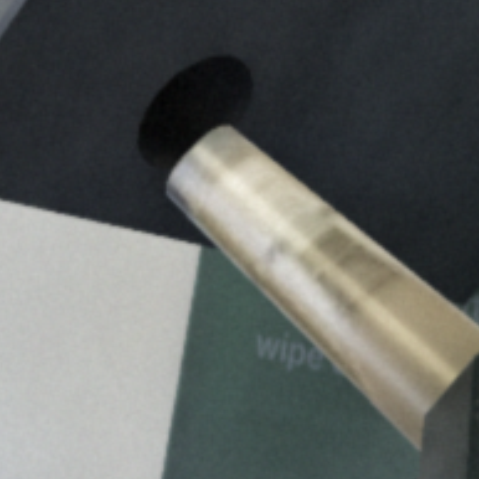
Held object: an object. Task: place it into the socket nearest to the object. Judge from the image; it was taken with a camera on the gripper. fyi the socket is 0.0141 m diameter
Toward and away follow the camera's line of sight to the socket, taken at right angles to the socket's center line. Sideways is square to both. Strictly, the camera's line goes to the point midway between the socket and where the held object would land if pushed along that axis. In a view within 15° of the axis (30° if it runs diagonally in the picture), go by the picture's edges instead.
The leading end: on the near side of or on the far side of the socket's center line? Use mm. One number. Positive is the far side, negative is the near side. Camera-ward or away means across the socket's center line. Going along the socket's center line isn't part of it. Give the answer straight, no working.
-4.9
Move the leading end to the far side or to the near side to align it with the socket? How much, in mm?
Far side, 4.9 mm
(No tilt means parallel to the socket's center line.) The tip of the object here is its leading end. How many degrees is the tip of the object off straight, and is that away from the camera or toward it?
18°, toward the camera
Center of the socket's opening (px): (196, 113)
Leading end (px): (197, 159)
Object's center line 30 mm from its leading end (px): (426, 366)
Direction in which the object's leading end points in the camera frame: [-0.74, -0.63, 0.23]
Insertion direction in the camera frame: [-0.65, -0.55, 0.53]
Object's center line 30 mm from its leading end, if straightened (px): (393, 357)
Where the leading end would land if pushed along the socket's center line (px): (153, 114)
